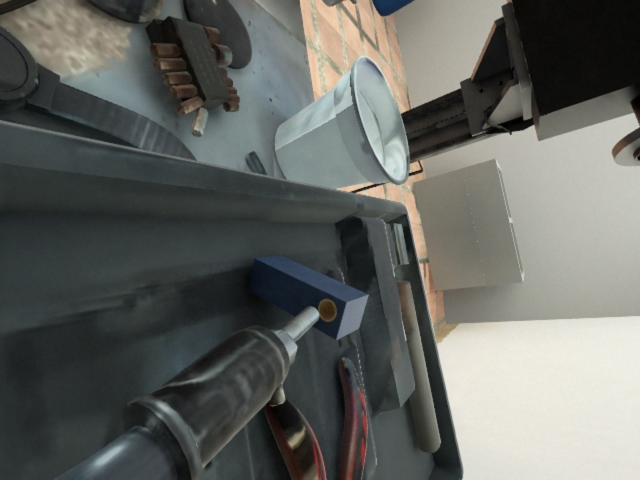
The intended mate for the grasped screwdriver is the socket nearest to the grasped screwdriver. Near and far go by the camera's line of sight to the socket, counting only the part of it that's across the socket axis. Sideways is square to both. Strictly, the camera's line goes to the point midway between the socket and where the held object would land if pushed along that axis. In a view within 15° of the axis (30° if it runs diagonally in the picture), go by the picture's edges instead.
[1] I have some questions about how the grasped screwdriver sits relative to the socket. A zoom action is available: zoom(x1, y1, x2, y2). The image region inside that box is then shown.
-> zoom(240, 250, 360, 370)
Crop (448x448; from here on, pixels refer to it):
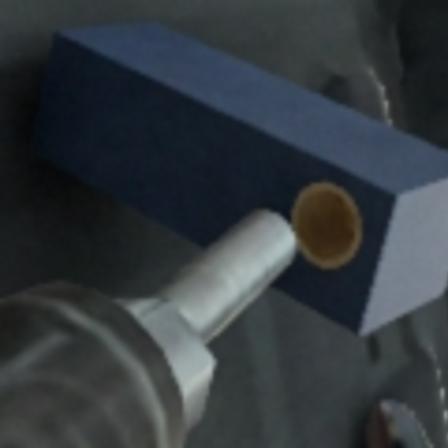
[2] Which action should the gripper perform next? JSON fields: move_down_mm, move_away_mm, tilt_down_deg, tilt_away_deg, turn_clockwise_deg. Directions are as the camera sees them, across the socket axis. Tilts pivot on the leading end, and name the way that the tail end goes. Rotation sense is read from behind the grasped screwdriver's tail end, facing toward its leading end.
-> {"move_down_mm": 0.9, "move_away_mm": 2.1, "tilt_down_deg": -13, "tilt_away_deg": 0, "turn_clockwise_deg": 0}
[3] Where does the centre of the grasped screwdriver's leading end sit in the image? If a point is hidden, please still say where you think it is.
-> x=271, y=236
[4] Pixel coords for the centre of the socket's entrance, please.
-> x=325, y=225
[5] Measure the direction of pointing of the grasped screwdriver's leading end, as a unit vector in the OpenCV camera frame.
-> [0.46, -0.22, 0.86]
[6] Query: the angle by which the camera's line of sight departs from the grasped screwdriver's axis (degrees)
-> 39
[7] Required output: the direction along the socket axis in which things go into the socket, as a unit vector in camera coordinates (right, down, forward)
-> [0.56, -0.01, 0.83]
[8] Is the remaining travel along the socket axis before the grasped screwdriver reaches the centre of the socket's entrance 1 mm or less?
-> No
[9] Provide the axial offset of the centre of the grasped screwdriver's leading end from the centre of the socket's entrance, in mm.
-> 15
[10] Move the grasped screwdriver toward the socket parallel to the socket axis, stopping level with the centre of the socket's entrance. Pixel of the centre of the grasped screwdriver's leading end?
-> x=336, y=214
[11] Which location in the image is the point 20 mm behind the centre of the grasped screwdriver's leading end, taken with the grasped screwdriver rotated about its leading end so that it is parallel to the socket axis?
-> x=163, y=273
